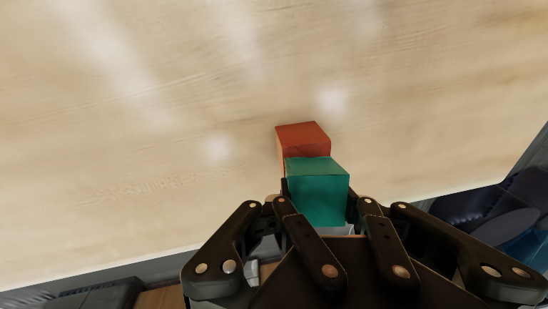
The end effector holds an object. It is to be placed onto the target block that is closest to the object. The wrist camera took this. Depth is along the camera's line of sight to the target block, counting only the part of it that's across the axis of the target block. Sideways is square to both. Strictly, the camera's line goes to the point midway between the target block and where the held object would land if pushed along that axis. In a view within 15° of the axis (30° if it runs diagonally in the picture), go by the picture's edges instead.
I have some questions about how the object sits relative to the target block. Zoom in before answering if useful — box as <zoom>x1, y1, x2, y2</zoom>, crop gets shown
<zoom>240, 90, 390, 240</zoom>
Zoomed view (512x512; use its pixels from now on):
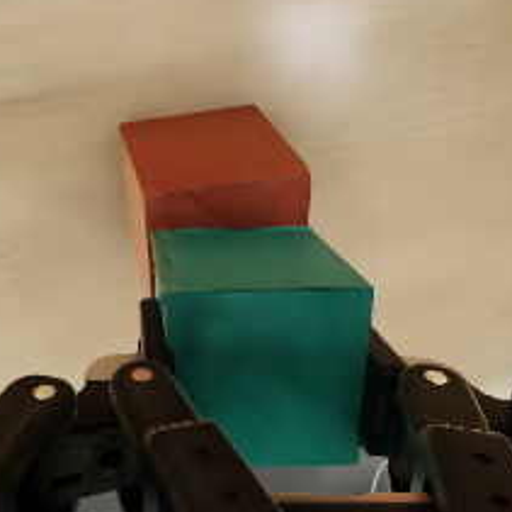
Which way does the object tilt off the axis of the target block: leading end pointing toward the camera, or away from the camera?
away
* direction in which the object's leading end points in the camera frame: [0.01, -0.26, 0.96]
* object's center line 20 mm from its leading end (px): (243, 331)
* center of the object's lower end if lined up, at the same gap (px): (242, 282)
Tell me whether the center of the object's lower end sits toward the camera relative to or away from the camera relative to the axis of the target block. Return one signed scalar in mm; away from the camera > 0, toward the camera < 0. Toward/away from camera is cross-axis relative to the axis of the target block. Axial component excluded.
4.6
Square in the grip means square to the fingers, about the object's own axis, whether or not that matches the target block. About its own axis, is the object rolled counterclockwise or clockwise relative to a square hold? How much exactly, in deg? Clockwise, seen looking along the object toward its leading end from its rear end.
2° counterclockwise
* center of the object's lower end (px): (230, 301)
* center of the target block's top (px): (228, 253)
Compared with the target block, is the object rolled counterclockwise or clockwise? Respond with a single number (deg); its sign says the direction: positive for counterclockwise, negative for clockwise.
-5
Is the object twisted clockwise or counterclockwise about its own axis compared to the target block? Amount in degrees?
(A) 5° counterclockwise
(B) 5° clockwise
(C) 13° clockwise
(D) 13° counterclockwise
B
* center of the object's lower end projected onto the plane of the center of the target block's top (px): (217, 271)
